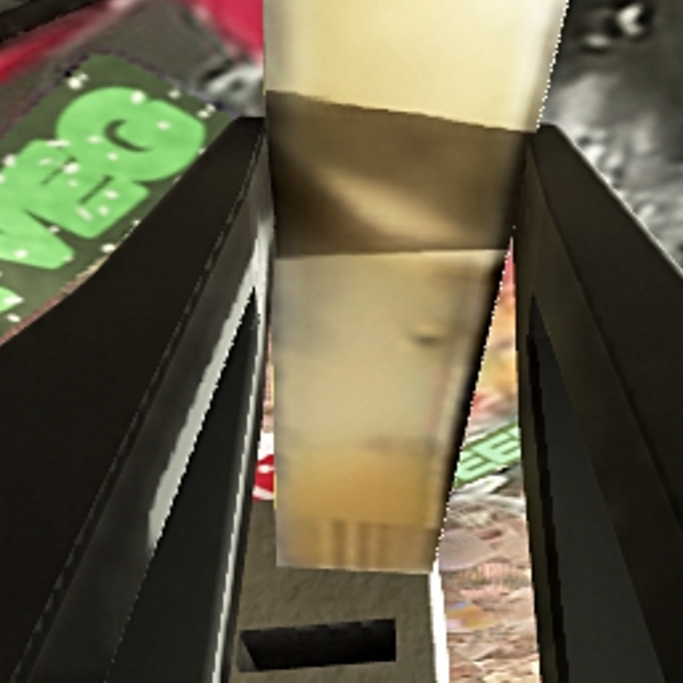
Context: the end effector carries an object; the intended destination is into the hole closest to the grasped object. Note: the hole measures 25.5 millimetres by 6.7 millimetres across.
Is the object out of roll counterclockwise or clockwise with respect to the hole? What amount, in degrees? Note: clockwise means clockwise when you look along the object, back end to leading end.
clockwise, 5 degrees
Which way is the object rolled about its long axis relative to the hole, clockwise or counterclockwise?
clockwise
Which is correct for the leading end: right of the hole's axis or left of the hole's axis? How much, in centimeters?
right, 0.9 cm
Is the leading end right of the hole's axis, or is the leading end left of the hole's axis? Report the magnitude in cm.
right, 0.9 cm
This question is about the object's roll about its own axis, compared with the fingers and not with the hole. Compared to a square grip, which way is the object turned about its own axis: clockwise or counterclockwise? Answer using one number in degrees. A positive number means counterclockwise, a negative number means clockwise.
-1
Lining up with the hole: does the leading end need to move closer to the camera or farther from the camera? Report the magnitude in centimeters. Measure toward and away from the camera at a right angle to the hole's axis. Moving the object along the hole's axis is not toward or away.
farther, 0.5 cm
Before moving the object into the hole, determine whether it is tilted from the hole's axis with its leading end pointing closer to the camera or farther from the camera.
farther
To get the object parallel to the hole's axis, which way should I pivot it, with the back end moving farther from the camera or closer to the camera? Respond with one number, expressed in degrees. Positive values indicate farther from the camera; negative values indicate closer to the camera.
+6
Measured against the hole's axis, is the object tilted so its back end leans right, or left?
right
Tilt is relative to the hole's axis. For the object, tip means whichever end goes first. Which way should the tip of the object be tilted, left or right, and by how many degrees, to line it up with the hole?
Right, 7 degrees
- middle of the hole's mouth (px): (316, 645)
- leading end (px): (354, 561)
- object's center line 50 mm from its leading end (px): (369, 399)
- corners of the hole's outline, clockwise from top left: (238, 630), (394, 617), (397, 660), (237, 673)
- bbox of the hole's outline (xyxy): [237, 617, 397, 673]
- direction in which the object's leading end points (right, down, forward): [-0.04, 0.66, 0.75]
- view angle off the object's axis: 20 degrees
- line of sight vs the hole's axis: 22 degrees
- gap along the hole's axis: 3.4 cm
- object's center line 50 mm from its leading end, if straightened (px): (304, 374)
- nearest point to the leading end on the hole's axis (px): (284, 554)
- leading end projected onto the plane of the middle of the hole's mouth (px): (379, 652)
